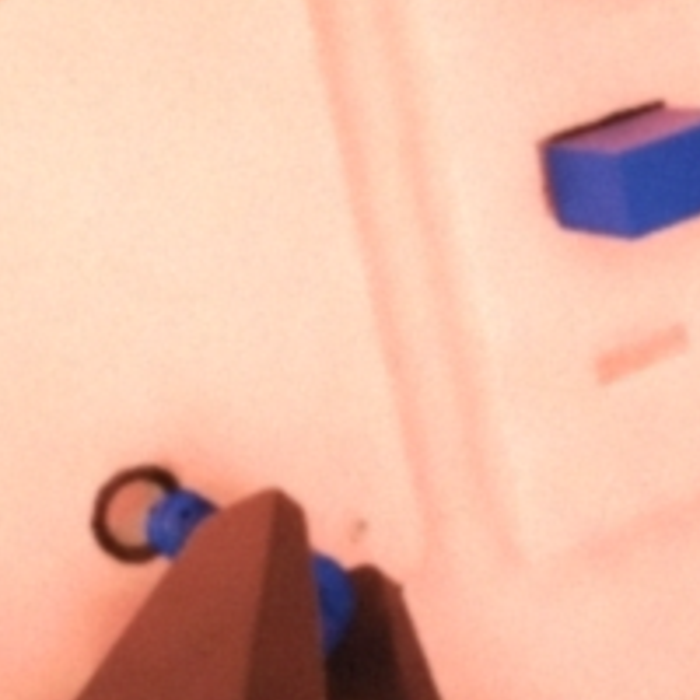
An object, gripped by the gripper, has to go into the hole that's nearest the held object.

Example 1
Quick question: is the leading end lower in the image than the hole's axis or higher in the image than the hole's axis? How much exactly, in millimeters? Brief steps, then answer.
Leading end at [176, 521], hole at [139, 514]
Gap along the axis ≈ 18.8 mm
Pushed straight in, it lands at [122, 478]
Its miss has a component of 37.9 px up in the image
Scale that way ≈ 7.57 px/mm
Offset = 37.9 / 7.57 = 5.0 mm
Answer: 5.0 mm higher
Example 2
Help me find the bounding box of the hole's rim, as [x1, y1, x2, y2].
[106, 480, 171, 547]
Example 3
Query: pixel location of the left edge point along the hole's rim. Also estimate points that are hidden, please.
[106, 518]
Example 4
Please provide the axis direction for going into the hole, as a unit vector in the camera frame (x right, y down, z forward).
[-0.40, -0.15, 0.91]
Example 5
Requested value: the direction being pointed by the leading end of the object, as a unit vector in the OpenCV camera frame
[-0.47, -0.21, 0.86]
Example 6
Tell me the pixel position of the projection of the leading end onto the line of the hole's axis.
[194, 560]
